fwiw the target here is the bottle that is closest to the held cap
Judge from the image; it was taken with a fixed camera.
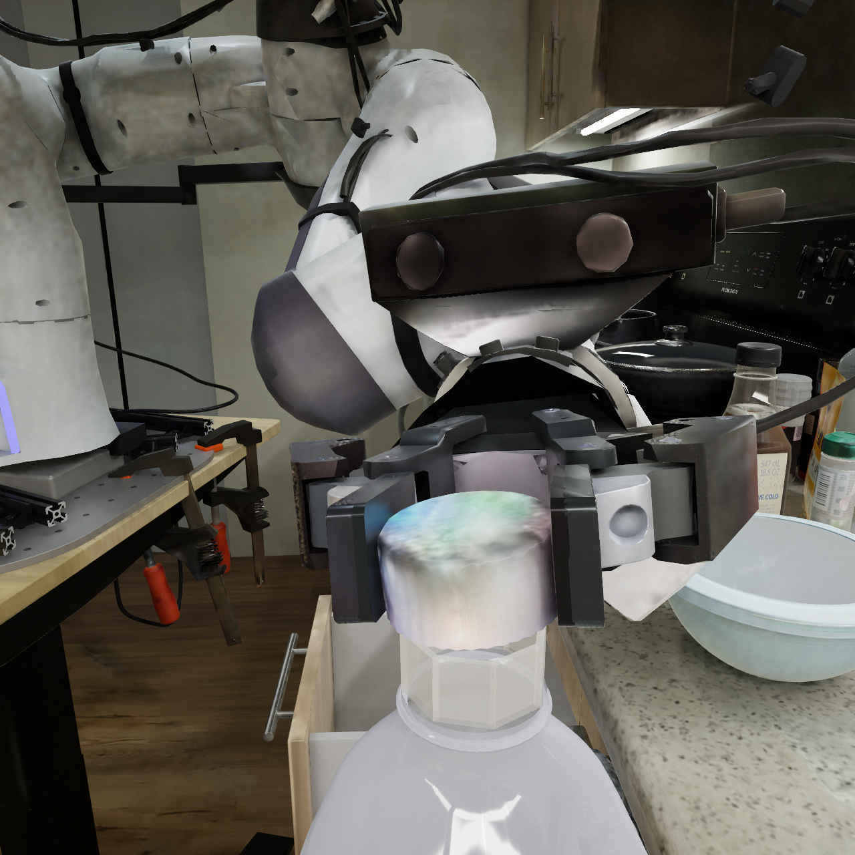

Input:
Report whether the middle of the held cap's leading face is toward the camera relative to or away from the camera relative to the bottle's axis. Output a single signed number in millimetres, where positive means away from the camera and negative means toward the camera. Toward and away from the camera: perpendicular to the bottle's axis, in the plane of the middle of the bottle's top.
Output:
+0.4

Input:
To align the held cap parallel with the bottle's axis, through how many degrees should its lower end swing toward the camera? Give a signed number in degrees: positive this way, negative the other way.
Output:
0

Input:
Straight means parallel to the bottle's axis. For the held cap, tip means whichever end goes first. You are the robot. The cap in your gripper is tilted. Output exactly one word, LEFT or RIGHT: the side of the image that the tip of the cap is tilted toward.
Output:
RIGHT

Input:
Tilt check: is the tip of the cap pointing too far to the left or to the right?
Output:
right
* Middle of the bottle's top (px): [474, 622]
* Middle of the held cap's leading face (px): [475, 600]
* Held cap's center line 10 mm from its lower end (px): [469, 551]
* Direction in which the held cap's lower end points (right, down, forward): [0.13, 0.96, 0.26]
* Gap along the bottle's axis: 4.5 mm
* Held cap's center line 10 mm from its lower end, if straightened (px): [476, 551]
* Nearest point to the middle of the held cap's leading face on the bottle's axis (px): [474, 601]
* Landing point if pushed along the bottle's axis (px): [475, 621]
